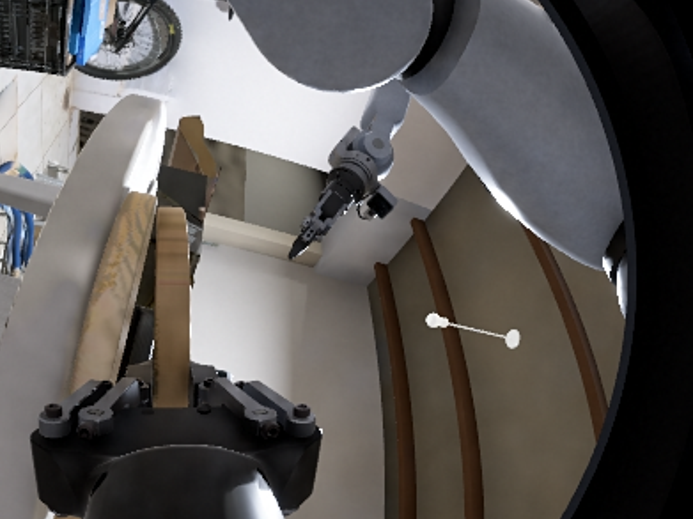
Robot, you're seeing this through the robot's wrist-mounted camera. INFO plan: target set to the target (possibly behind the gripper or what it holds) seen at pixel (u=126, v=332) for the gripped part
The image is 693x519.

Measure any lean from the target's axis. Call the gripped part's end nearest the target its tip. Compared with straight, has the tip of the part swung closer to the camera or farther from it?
farther

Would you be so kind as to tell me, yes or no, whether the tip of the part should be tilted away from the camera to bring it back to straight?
No

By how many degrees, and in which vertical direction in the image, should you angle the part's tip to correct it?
12° up
